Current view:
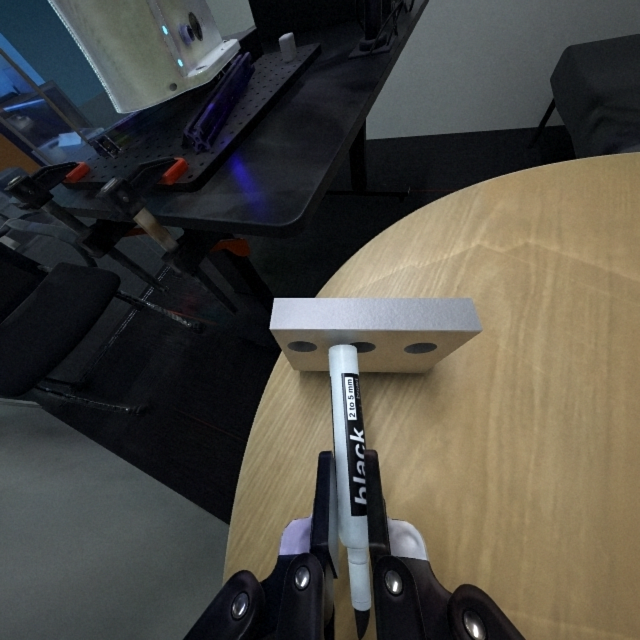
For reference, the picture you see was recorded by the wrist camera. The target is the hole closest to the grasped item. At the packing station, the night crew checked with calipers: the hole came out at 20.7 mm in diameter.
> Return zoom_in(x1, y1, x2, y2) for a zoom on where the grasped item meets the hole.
zoom_in(260, 330, 420, 490)
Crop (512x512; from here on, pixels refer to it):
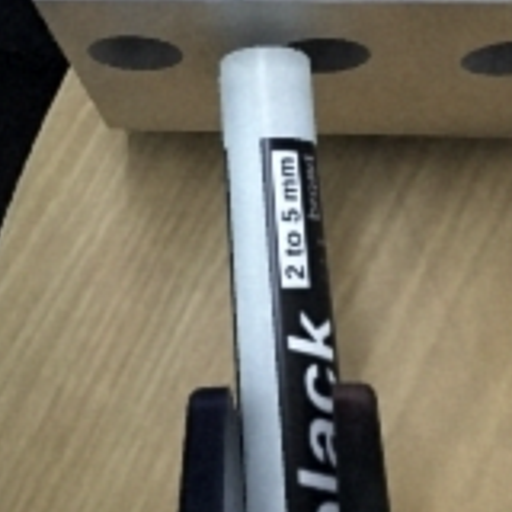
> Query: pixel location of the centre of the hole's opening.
(320, 56)
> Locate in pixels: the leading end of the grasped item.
(263, 62)
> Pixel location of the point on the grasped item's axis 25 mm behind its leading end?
(273, 188)
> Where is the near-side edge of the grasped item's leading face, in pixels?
(261, 45)
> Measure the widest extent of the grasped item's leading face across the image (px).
91
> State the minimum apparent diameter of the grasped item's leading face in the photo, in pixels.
33
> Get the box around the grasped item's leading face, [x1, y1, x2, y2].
[218, 44, 309, 78]
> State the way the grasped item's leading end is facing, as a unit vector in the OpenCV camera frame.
[-0.02, -0.87, 0.48]
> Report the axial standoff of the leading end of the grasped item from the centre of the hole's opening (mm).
3.7
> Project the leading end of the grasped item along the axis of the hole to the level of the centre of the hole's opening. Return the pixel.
(263, 45)
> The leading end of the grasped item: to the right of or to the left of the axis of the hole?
left
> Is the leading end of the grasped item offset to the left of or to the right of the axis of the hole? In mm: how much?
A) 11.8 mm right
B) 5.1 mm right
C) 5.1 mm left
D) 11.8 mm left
D
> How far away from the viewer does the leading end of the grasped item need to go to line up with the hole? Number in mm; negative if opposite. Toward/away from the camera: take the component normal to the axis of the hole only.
+7.1
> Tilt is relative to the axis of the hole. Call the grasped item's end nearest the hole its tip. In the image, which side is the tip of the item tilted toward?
Left
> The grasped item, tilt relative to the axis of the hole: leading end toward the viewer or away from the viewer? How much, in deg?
1 deg away
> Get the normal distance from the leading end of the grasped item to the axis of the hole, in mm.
13.8
